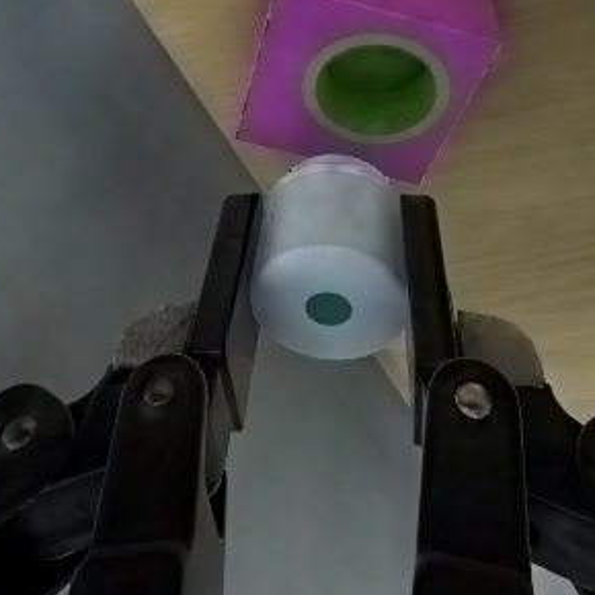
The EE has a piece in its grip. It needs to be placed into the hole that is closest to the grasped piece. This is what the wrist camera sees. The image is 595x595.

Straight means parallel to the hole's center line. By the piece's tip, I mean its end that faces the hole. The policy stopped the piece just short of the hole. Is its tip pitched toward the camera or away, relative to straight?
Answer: Its tip is pitched away from the camera.
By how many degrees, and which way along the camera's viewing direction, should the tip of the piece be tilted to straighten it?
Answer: 10° toward the camera
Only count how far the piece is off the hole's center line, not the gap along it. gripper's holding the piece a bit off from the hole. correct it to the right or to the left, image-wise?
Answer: to the right
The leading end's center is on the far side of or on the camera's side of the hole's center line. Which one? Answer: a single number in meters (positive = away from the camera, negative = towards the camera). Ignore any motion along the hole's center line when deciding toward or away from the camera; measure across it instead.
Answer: 0.0035
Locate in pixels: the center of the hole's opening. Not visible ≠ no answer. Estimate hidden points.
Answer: [375, 92]
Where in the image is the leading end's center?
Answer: [336, 199]
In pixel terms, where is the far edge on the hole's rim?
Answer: [372, 135]
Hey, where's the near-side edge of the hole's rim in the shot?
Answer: [377, 44]
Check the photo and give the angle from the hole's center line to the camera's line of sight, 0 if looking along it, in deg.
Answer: 42
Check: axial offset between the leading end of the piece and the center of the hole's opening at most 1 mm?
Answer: No
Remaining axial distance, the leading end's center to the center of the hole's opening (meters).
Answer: 0.0324 m
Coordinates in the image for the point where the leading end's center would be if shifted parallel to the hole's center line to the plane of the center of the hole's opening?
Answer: [342, 100]
